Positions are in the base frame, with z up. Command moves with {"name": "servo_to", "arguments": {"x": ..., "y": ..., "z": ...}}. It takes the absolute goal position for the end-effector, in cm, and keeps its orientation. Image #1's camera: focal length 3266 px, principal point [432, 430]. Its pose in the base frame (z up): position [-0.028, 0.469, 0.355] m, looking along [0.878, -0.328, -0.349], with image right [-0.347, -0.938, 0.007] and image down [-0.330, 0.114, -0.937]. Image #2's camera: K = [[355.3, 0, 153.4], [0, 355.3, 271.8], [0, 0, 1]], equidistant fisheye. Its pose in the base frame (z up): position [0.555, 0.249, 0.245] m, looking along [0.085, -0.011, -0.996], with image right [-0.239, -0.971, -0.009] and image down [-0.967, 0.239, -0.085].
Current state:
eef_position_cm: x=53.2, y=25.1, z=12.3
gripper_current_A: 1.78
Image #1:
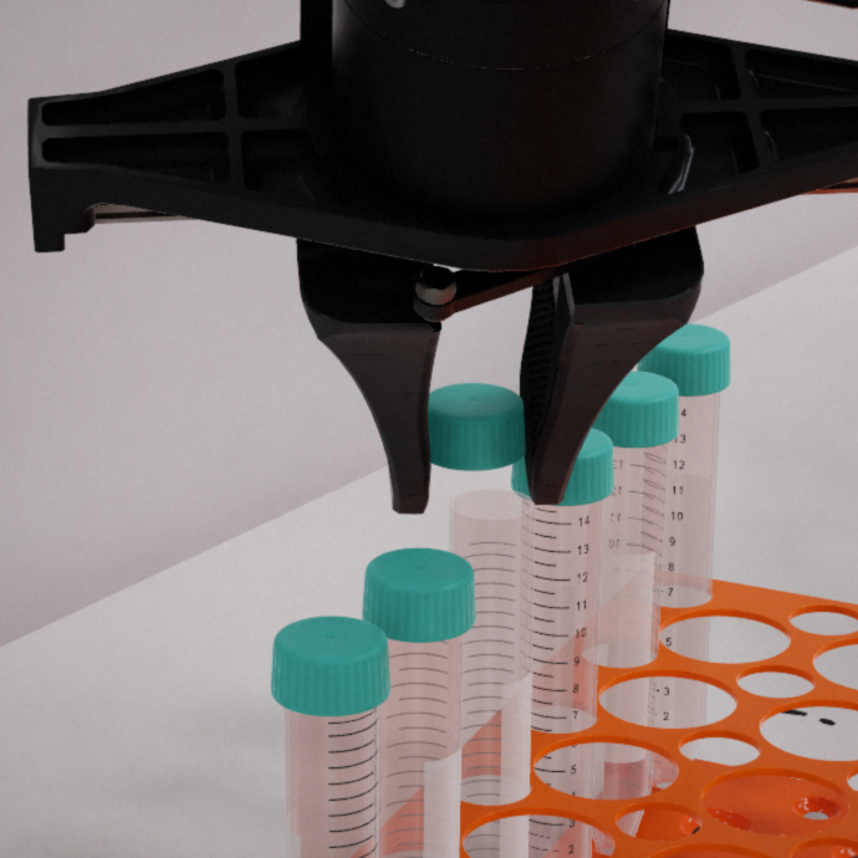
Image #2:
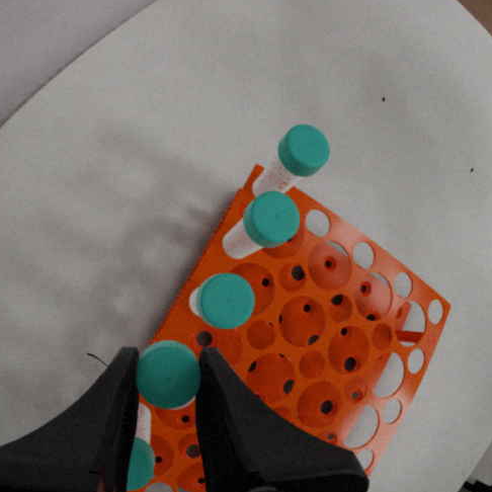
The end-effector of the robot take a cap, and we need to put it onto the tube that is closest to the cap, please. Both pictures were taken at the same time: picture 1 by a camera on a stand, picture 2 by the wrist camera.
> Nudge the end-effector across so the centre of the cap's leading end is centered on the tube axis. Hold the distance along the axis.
{"name": "servo_to", "arguments": {"x": 52.4, "y": 25.0, "z": 12.3}}
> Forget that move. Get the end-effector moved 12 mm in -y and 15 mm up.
{"name": "servo_to", "arguments": {"x": 53.2, "y": 23.9, "z": 13.8}}
